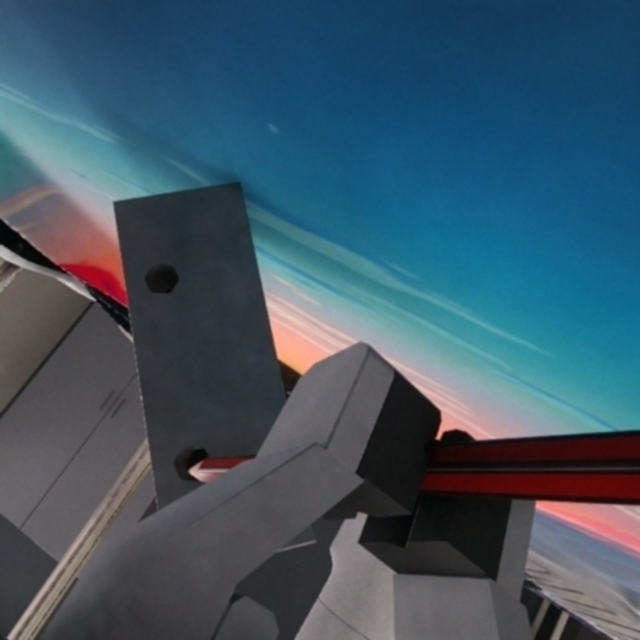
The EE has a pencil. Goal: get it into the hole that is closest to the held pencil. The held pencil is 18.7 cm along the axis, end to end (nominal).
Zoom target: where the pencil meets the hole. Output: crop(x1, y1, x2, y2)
crop(100, 430, 250, 580)
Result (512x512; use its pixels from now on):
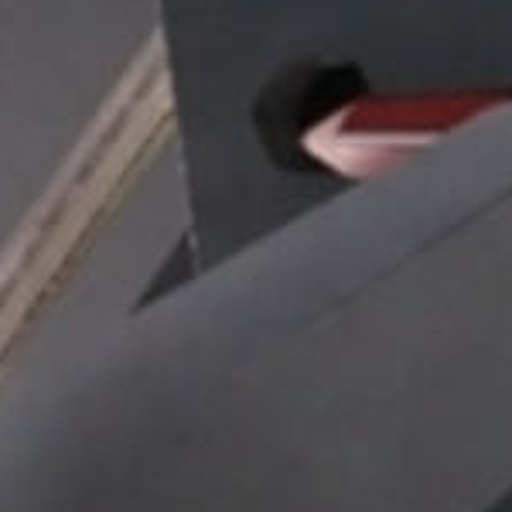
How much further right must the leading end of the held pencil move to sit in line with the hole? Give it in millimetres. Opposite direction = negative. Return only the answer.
-0.2
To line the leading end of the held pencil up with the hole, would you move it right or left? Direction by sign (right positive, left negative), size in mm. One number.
-0.2
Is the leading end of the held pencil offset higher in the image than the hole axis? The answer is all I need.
no
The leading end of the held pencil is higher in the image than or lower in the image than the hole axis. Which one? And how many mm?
lower, 2.3 mm
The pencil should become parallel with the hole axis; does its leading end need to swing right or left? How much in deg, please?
right, 25.6 degrees
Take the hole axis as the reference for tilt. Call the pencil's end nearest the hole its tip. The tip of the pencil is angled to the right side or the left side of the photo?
It is angled to the left side.
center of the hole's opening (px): [315, 113]
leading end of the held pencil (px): [302, 139]
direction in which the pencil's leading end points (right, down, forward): [-0.51, 0.23, 0.83]
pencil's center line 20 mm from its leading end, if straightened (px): [264, 140]
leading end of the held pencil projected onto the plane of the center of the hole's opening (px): [315, 139]
